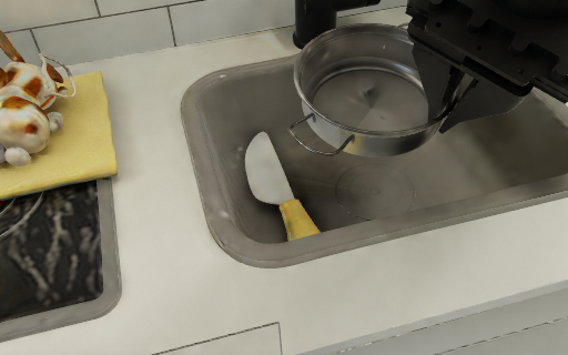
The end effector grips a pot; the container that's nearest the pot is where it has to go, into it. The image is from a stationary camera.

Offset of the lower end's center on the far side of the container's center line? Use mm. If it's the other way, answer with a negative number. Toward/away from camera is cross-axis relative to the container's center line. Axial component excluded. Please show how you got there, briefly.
Lower end at (370, 109), container at (377, 116)
Gap along the axis ≈ 9.0 mm
Pushed straight in, it lands at (369, 120)
Its miss has a component of 4.6 px to the near side
Scale that way ≈ 0.98 px/mm
Offset = 4.6 / 0.98 = 4.7 mm
Final answer: -4.7

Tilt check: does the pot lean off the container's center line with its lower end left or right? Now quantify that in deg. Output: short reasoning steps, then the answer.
Lower end at (370, 109)
30 mm back along its center line: (376, 73)
If it were straight, that would be at (374, 70)
The difference has a component of 2.8 px right
At about 1.7 px/mm, that's 2.8 / 1.7 = 1.6 mm
Its rear end leans asin(1.6 / 30) = 3° that way, so its lower end points left
Final answer: Left, 3°

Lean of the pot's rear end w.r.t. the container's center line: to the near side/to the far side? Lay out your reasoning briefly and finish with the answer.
If it were straight, the pot would be seen about 52° from end-on
It's seen about 47° from end-on
Its rear end leans 52 - 47 = 5° to the near side, so its lower end points to the far side
Final answer: Near side
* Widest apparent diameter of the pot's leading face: 131 px
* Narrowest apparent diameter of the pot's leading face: 90 px
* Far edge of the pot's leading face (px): (375, 67)
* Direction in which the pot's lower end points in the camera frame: [0.00, 0.63, 0.78]
